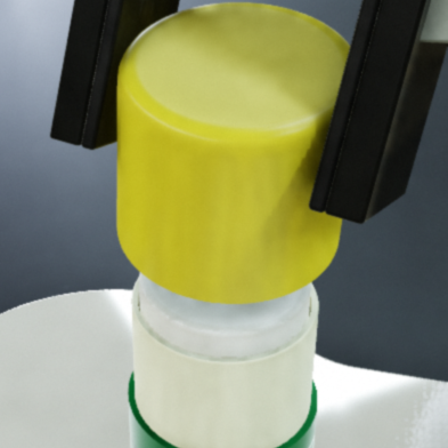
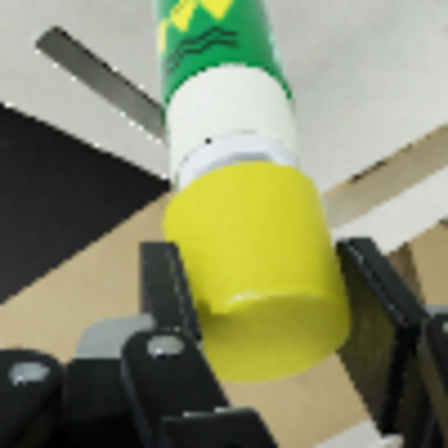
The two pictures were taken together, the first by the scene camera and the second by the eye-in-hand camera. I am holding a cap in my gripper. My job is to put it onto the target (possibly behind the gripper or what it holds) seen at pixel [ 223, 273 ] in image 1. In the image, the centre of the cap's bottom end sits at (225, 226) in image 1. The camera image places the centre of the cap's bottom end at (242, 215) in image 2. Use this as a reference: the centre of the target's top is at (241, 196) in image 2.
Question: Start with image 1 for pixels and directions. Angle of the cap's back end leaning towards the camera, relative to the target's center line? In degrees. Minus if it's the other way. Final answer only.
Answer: 4
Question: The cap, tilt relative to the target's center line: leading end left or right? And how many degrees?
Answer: 2° left
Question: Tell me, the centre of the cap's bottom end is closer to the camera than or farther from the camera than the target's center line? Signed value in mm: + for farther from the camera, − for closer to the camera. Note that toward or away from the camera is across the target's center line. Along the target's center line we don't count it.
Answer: 2.4
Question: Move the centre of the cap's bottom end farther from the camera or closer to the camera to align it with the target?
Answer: closer
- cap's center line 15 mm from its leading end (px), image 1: (231, 148)
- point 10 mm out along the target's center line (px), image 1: (224, 221)
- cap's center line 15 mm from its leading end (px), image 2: (255, 278)
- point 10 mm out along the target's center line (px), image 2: (246, 234)
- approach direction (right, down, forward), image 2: [0.03, -0.64, 0.76]
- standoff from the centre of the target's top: 7.1 mm
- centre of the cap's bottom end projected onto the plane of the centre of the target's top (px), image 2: (238, 189)
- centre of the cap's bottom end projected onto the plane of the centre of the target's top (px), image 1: (225, 263)
